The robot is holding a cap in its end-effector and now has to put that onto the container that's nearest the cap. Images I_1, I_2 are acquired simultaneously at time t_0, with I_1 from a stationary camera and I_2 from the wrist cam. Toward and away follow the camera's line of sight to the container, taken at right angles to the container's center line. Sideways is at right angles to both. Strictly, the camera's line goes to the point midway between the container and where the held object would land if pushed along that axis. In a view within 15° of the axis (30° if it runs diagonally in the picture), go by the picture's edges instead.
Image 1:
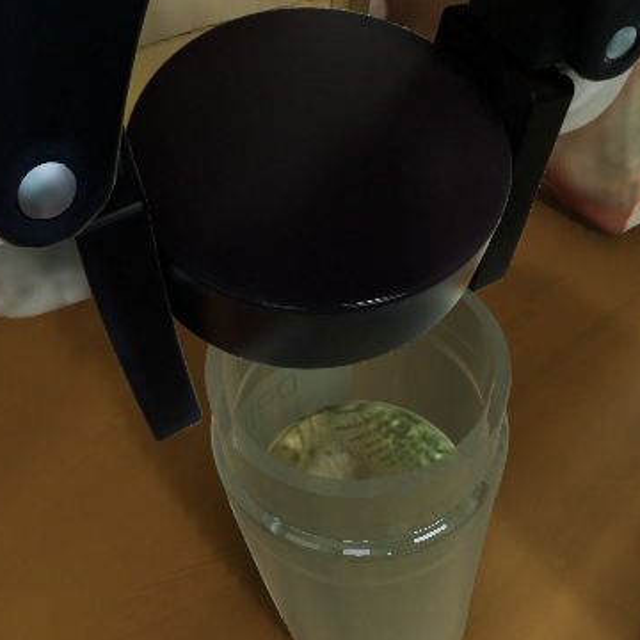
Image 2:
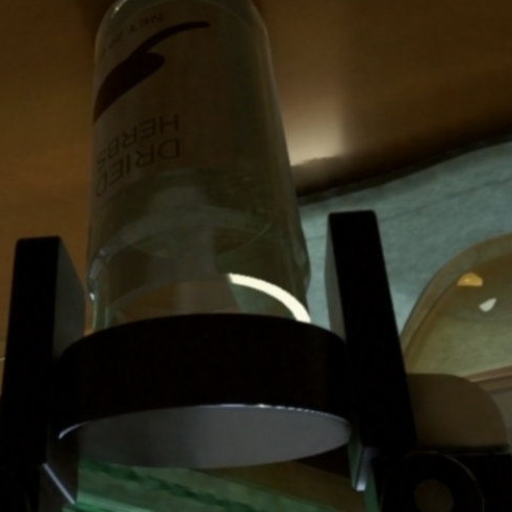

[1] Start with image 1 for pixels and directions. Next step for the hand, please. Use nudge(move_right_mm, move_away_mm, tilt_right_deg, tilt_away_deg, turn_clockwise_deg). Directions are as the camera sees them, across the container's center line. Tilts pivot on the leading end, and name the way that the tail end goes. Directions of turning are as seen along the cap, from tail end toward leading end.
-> nudge(5.8, -12.9, -5, 15, 0)
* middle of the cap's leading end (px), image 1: [311, 199]
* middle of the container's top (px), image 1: [358, 354]
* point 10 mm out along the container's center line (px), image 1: [358, 293]
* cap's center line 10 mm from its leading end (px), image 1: [321, 140]
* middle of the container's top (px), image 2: [201, 340]
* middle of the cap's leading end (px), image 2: [202, 361]
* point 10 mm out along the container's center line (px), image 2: [205, 391]
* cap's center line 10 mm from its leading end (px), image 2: [206, 427]
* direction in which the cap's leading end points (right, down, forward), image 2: [-0.02, -0.88, 0.48]
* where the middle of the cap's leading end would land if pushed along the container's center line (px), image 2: [197, 292]
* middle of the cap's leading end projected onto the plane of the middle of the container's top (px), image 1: [312, 281]
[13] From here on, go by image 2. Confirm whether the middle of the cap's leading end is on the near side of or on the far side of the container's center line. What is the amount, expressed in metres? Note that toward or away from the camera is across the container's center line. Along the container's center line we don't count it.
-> near side, 0.0141 m
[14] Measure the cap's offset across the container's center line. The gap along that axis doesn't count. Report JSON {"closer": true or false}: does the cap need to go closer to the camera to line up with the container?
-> {"closer": false}
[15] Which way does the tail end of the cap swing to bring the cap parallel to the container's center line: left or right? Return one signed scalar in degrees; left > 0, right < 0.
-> -1
